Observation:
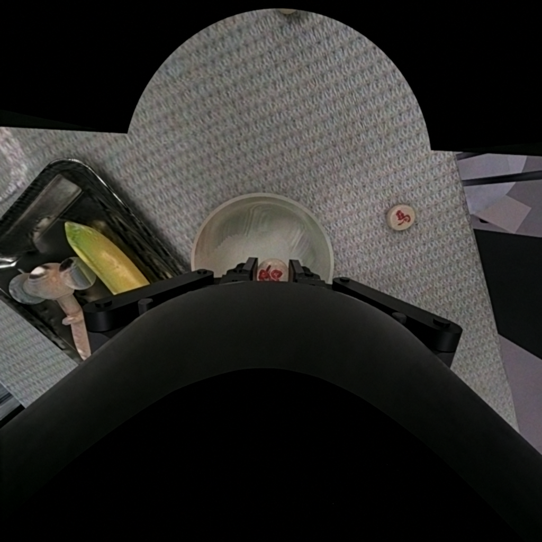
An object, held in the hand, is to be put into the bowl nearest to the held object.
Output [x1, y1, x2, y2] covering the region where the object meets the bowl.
[150, 140, 450, 440]
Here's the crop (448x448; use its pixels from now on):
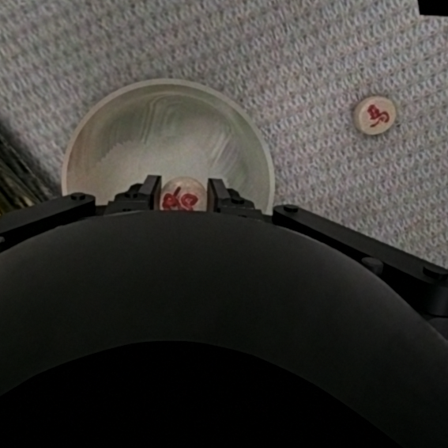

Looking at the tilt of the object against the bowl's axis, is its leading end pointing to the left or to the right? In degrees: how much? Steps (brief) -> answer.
Leading end at (183, 197)
10 mm back along its center line: (183, 204)
If it were straight, that would be at (183, 203)
The difference has a component of 0.4 px to the right
At about 2.03 px/mm, that's 0.4 / 2.03 = 0.2 mm
Its rear end leans asin(0.2 / 10) = 1° that way, so its leading end points to the left
So: 1° left

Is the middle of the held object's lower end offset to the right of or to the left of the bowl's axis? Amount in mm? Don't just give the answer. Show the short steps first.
Leading end at (183, 197), bowl at (167, 191)
Gap along the axis ≈ 15.7 mm
Pushed straight in, it lands at (184, 189)
Its miss has a component of 16.3 px to the right
Scale that way ≈ 1.77 px/mm
Offset = 16.3 / 1.77 = 9.2 mm
So: 9.2 mm right

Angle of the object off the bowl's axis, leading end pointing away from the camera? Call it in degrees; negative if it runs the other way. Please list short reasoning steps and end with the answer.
If it were straight, the object would be seen about 17° from end-on
It's seen about 21° from end-on
Its rear end leans 21 - 17 = 4° further from the camera, so its leading end points nearer to the camera
So: -4

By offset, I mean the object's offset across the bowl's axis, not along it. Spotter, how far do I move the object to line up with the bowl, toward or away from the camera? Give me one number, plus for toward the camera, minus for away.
-2.7 mm

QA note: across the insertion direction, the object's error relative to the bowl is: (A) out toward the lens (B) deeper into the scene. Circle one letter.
A
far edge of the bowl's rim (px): (153, 279)
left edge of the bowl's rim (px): (66, 174)
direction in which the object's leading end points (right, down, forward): [0.02, -0.35, 0.94]
